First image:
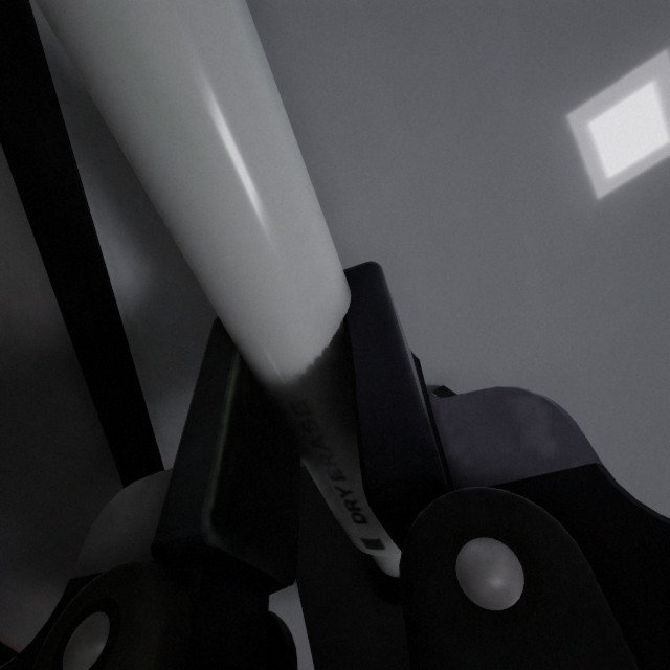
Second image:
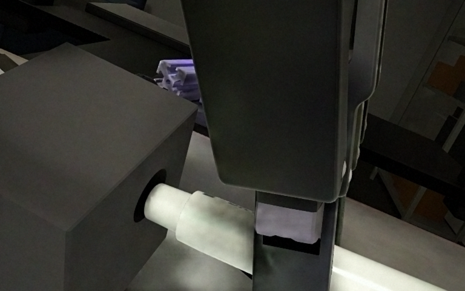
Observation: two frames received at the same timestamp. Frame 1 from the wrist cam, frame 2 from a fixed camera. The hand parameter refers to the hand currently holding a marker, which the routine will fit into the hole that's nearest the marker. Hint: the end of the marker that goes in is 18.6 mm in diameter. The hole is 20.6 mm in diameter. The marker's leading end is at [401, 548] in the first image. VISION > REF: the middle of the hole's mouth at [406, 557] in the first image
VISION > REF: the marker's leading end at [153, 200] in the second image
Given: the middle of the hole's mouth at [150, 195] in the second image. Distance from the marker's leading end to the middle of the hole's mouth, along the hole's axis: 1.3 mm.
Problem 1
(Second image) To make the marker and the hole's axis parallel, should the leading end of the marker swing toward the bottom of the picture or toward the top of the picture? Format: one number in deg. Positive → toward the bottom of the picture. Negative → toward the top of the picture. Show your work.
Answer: Leading end at [153, 200]
50 mm back along its center line: [288, 257]
If it were straight, that would be at [283, 269]
The difference has a component of 12.8 px toward the top of the picture
At about 3.16 px/mm, that's 12.8 / 3.16 = 4.1 mm
Its rear end leans asin(4.1 / 50) = 5° that way, so its leading end points toward the bottom of the picture
=> -5
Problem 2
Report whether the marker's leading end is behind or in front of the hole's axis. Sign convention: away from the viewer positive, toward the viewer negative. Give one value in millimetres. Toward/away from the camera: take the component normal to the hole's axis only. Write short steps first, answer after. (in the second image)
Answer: The second image: leading end at [153, 200], hole at [150, 195]
The first image: leading end at [401, 548], hole at [406, 557]
Let g be the gap along the axis, d the offset away from the second image's camera, and s the offset downward in the second image
s ≈ 1.0 mm
In the second image it looks 1.6 mm out along the axis: 0.96 g + 0.28 d = 1.6
In the first image it looks -0.1 mm across the axis (right is positive): -0.68 d + 0.73 s = -0.1
Solving: g = 1.3 mm, d = 1.2 mm
=> 1.2
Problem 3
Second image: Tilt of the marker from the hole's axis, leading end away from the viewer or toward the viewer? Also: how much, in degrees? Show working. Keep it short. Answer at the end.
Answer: If it were straight, the marker would be seen about 74° from end-on
It's seen about 68° from end-on
Its rear end leans 74 - 68 = 6° toward the viewer, so its leading end points away from the viewer
=> 6 deg away
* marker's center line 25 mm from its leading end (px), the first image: [369, 480]
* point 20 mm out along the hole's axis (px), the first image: [374, 496]
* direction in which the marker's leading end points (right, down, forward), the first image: [0.34, 0.81, 0.47]
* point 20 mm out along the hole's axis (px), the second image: [201, 222]
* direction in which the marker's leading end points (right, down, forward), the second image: [-0.90, -0.33, 0.28]
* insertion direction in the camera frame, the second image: [-0.88, -0.43, 0.18]
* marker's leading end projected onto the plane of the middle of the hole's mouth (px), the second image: [150, 198]
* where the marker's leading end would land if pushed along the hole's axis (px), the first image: [402, 551]
